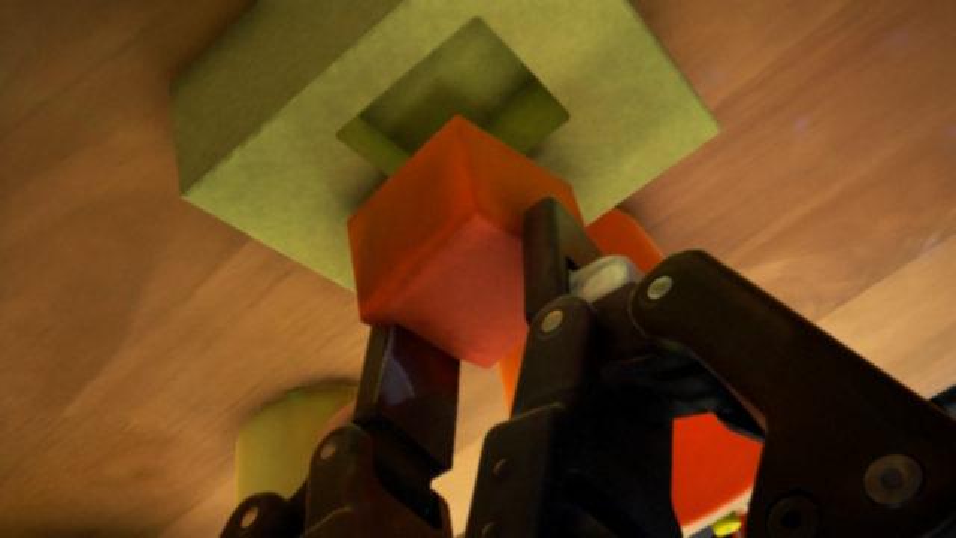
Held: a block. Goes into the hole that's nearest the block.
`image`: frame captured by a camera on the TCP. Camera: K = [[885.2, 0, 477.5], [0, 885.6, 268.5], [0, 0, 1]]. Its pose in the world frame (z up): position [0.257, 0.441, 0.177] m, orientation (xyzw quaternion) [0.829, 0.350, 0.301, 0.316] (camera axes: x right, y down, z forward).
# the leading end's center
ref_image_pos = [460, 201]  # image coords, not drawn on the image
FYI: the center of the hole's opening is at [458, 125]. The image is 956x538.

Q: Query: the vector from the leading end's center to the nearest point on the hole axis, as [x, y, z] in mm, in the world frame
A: [-13.2, 11.4, 0.0]
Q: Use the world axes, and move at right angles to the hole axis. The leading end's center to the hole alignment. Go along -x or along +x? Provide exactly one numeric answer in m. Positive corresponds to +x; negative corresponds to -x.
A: -0.0132
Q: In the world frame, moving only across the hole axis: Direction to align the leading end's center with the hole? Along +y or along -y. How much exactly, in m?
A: +y, 0.0114 m
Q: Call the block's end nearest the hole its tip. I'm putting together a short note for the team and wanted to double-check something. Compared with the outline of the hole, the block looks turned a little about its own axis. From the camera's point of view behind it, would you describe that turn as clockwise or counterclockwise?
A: Counterclockwise
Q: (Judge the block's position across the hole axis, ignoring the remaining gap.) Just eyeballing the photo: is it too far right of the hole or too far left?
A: It's too far left.
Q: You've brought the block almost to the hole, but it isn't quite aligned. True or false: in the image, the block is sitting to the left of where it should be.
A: True
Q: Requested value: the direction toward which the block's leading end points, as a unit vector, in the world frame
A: [0.05, 0.10, -0.99]
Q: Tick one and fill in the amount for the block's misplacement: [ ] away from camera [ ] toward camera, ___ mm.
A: Away from camera, 16.5 mm
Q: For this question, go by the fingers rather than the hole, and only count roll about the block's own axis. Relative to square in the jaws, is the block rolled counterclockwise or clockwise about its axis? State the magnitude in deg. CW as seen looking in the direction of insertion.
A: Counterclockwise, 10°
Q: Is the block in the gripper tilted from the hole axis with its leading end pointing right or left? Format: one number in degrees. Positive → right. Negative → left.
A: 6
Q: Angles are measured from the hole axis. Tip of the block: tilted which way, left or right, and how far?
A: 6° to the right
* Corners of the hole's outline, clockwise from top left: [331, 135], [476, 13], [575, 116], [443, 216]
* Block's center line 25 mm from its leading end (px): [480, 290]
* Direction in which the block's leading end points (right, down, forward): [-0.18, -0.77, 0.62]
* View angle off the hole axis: 43°
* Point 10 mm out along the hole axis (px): [471, 156]
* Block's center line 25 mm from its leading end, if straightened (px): [492, 286]
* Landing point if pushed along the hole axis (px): [454, 186]
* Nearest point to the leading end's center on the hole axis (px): [465, 141]
